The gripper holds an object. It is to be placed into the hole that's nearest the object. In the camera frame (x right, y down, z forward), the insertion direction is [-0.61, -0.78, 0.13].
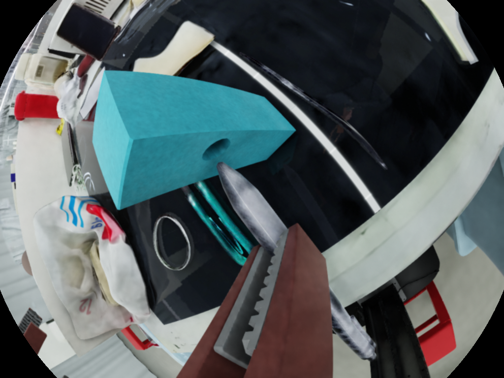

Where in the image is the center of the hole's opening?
(216, 149)

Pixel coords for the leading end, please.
(218, 162)

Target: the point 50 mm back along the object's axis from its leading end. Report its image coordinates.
(300, 269)

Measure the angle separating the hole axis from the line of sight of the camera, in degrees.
67 deg

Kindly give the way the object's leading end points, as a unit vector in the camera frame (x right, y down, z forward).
[-0.61, -0.80, 0.00]

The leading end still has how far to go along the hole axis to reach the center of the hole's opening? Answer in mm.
2 mm

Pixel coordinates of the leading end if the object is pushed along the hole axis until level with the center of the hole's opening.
(215, 158)

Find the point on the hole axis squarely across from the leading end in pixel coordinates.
(219, 153)

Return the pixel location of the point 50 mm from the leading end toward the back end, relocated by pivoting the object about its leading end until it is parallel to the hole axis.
(305, 275)

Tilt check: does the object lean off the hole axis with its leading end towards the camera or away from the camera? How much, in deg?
Towards, 7 deg

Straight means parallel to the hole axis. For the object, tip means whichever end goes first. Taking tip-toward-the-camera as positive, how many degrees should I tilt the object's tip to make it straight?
-7 degrees

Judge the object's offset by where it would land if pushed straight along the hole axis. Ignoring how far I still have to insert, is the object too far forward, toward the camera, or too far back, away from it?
It's too far back.

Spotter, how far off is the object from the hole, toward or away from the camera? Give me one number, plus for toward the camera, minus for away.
-6 mm
